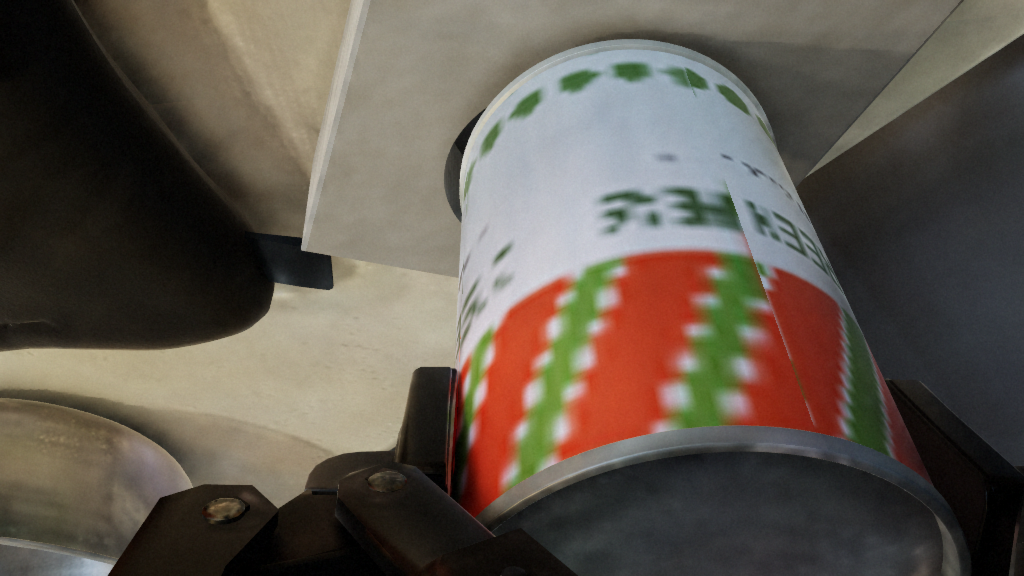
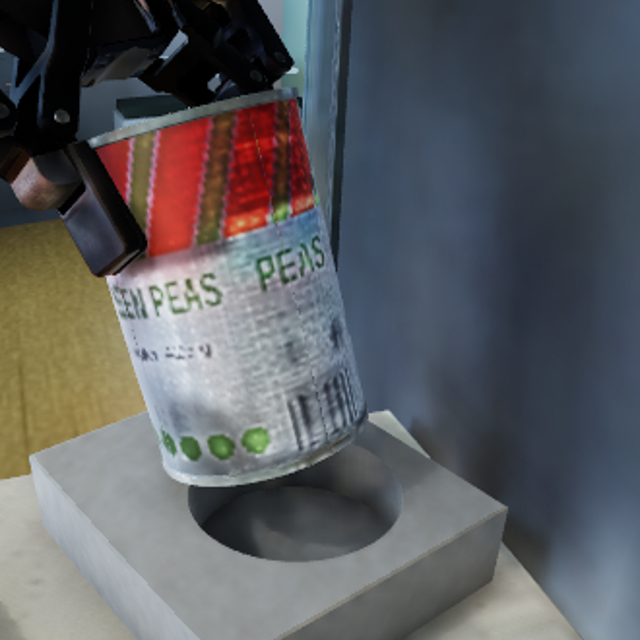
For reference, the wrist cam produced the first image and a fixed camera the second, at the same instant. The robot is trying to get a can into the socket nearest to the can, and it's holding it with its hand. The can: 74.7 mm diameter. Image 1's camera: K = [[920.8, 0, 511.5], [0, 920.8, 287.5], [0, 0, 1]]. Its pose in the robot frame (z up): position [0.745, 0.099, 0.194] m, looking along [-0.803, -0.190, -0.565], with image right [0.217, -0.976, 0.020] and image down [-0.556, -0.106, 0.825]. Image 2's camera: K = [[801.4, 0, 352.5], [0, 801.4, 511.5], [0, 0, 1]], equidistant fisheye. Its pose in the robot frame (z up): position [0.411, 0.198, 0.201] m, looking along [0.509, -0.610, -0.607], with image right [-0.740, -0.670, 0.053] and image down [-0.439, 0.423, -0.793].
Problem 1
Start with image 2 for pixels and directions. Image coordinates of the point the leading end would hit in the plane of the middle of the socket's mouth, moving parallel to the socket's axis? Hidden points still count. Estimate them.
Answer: (265,470)
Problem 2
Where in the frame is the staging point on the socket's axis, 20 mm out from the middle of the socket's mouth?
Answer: (296,442)
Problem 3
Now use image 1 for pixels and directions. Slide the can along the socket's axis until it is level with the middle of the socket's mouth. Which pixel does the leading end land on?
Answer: (611,139)
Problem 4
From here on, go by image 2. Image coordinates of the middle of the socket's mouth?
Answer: (295,490)
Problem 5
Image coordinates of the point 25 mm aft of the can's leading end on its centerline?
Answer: (247,368)
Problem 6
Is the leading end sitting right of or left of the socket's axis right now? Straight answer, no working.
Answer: Left
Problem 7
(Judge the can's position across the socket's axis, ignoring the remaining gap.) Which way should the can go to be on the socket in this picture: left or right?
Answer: right
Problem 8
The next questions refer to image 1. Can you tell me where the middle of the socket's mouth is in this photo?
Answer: (589,182)
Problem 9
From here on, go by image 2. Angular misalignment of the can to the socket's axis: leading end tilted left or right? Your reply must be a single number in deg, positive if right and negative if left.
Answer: 14
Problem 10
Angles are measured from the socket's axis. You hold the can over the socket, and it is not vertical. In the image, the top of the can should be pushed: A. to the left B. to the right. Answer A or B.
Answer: B
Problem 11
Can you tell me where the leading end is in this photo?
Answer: (265,434)
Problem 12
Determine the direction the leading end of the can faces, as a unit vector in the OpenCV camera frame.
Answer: [0.20, 0.85, 0.48]
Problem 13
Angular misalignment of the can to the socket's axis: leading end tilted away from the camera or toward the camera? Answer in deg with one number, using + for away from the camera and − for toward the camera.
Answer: -9
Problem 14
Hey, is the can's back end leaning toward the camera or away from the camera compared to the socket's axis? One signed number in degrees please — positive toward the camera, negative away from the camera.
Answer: -9
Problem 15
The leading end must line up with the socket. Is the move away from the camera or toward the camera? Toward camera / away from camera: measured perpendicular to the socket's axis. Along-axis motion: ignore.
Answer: Toward
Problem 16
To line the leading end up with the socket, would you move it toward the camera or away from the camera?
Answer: Toward
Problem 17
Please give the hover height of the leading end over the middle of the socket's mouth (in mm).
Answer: 15.5 mm
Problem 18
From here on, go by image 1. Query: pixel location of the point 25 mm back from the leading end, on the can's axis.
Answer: (628,249)
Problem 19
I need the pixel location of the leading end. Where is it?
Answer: (617,187)
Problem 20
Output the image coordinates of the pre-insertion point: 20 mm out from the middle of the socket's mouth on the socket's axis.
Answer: (594,243)
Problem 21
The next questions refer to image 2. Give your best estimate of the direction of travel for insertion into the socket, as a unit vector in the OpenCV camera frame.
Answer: [-0.05, 0.79, 0.61]
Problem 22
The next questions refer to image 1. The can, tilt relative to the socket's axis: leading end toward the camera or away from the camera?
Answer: Away
